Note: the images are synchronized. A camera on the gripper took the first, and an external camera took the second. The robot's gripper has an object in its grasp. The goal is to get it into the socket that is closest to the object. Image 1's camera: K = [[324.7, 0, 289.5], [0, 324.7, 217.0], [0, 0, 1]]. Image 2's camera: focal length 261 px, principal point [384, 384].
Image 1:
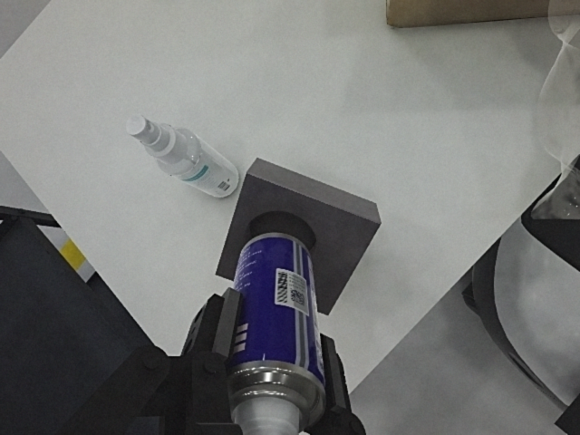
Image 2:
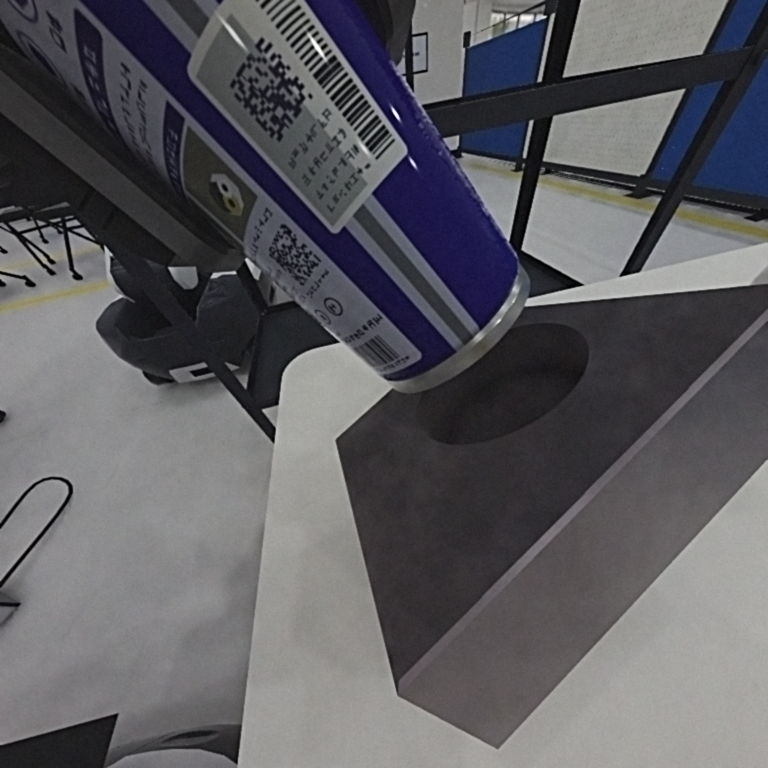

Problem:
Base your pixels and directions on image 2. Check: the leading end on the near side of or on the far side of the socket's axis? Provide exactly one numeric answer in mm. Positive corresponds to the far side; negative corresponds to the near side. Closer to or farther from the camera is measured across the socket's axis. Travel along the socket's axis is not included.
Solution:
2
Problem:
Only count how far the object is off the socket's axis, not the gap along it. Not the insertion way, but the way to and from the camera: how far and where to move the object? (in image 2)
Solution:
2 mm closer to the camera
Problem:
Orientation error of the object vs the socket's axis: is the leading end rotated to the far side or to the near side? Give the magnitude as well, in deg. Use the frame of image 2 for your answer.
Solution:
4° to the far side
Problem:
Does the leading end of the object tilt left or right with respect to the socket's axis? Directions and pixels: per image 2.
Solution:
right
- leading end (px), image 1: [275, 262]
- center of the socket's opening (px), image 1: [279, 244]
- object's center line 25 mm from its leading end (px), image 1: [273, 289]
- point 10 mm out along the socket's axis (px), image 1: [277, 252]
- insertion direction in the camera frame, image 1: [0.12, -0.46, 0.88]
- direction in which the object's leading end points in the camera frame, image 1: [-0.01, -0.48, 0.88]
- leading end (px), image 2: [448, 331]
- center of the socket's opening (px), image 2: [486, 377]
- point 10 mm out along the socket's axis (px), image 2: [469, 351]
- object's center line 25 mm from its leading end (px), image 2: [386, 259]
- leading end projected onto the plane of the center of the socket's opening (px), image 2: [480, 377]
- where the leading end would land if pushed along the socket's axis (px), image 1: [279, 247]
